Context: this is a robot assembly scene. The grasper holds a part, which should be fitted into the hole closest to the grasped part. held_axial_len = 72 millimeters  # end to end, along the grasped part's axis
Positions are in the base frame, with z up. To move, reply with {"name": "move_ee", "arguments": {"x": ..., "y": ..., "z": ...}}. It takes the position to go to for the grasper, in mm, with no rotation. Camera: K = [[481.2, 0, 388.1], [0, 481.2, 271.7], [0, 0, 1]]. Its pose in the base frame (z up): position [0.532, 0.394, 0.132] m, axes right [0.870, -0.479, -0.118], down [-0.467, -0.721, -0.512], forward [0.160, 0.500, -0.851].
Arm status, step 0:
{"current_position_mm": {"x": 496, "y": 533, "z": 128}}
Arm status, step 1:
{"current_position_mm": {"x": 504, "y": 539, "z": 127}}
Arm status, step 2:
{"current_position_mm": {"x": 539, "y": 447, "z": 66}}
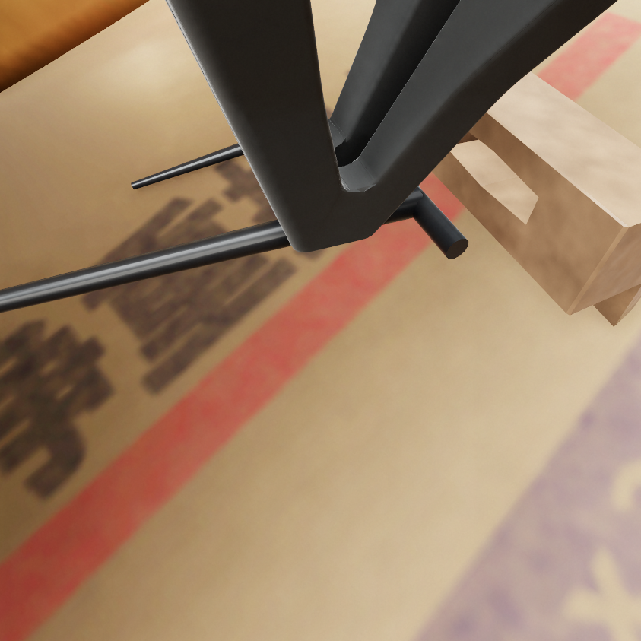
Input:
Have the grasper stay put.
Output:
{"name": "move_ee", "arguments": {"x": 539, "y": 447, "z": 66}}
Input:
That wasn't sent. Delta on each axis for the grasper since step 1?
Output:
{"x": 35, "y": -92, "z": -61}
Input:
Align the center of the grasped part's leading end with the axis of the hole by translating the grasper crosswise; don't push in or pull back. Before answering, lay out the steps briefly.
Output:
Now at {"x": 539, "y": 447, "z": 66}
Move by {"x": -1, "y": 8, "z": -4}
x: 539 - 1 = 538
y: 447 + 8 = 455
z: 66 - 4 = 62
Answer: {"name": "move_ee", "arguments": {"x": 538, "y": 455, "z": 62}}
